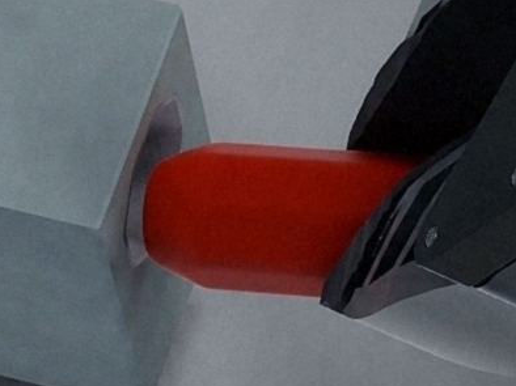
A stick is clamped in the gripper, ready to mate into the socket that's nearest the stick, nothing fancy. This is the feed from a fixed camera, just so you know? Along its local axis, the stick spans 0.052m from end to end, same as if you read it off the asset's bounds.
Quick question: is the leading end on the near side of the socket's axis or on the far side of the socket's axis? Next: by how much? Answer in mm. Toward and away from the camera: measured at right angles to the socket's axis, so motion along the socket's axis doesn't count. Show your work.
Leading end at (156, 211), socket at (154, 180)
Gap along the axis ≈ 1.7 mm
Pushed straight in, it lands at (143, 208)
Its miss has a component of 4.5 px to the near side
Scale that way ≈ 1.97 px/mm
Offset = 4.5 / 1.97 = 2.3 mm
Final answer: 2.3 mm to the near side
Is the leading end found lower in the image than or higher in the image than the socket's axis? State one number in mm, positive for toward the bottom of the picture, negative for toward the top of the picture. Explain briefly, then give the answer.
Leading end at (156, 211), socket at (154, 180)
Gap along the axis ≈ 1.7 mm
Pushed straight in, it lands at (143, 208)
Its miss has a component of 29.8 px toward the bottom of the picture
Scale that way ≈ 7.69 px/mm
Offset = 29.8 / 7.69 = 3.9 mm
Final answer: 3.9
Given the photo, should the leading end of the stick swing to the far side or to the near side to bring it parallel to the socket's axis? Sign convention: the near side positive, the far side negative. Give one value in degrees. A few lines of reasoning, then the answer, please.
If it were straight, the stick would be seen about 75° from end-on
It's seen about 73° from end-on
Its tail end leans 75 - 73 = 2° to the near side, so its leading end points to the far side
Final answer: 2
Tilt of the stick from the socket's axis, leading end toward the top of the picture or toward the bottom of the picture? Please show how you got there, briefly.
Leading end at (156, 211)
20 mm back along its center line: (304, 222)
If it were straight, that would be at (302, 245)
The difference has a component of 23.8 px toward the top of the picture
At about 7.79 px/mm, that's 23.8 / 7.79 = 3.1 mm
Its tail end leans asin(3.1 / 20) = 9° that way, so its leading end points toward the bottom of the picture
Final answer: down
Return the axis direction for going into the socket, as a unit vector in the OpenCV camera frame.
[-0.94, -0.23, 0.24]
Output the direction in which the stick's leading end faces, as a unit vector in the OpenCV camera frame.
[-0.96, -0.08, 0.28]
